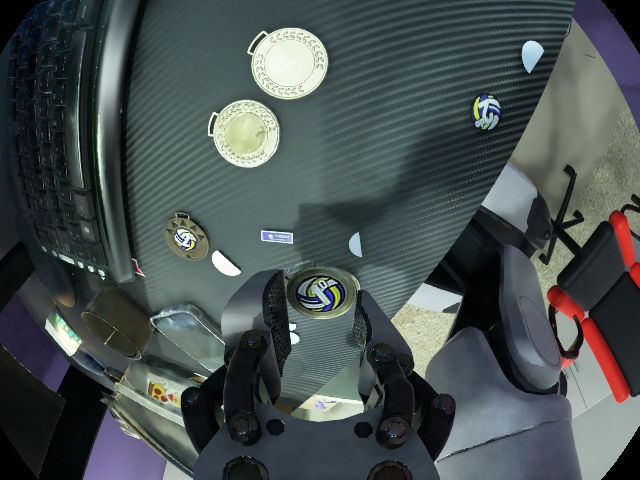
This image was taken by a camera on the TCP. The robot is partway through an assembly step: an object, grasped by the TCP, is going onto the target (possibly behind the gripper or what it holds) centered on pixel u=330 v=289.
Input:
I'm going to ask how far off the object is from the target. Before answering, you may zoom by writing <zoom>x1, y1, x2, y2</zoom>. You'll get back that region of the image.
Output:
<zoom>250, 150, 470, 370</zoom>
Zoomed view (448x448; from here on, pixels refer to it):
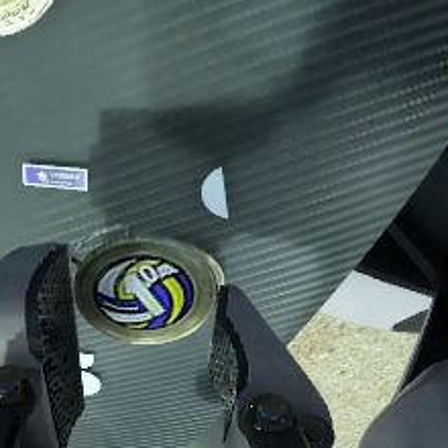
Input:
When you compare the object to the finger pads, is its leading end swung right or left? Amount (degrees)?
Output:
Unclear from this view: somewhere between 32° left and 29° right. I'd look again from closer, or from another side.
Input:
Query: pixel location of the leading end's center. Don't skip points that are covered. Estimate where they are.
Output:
(140, 287)
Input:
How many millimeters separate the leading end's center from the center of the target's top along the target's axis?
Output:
30 mm
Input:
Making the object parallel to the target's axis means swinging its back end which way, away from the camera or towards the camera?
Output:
Away
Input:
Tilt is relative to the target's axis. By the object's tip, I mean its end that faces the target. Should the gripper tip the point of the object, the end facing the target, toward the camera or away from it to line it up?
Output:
Toward the camera
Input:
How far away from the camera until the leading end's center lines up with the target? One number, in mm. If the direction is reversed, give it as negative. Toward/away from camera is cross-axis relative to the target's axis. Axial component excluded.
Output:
30
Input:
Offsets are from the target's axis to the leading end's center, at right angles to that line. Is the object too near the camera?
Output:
Yes
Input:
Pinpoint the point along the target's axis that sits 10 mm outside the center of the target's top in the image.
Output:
(164, 304)
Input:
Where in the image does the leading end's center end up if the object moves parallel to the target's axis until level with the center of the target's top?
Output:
(145, 217)
